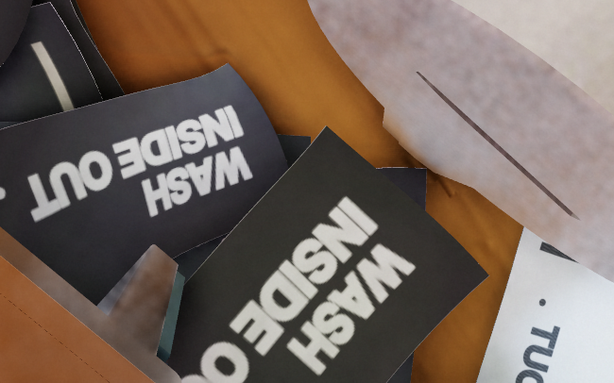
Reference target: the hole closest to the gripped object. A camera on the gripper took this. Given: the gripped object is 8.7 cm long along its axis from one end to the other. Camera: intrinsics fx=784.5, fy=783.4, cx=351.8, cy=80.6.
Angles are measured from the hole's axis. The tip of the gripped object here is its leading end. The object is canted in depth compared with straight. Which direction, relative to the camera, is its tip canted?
Toward the camera
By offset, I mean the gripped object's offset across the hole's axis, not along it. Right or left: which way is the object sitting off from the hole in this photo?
left
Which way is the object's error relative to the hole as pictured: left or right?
Left
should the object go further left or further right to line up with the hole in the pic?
further right
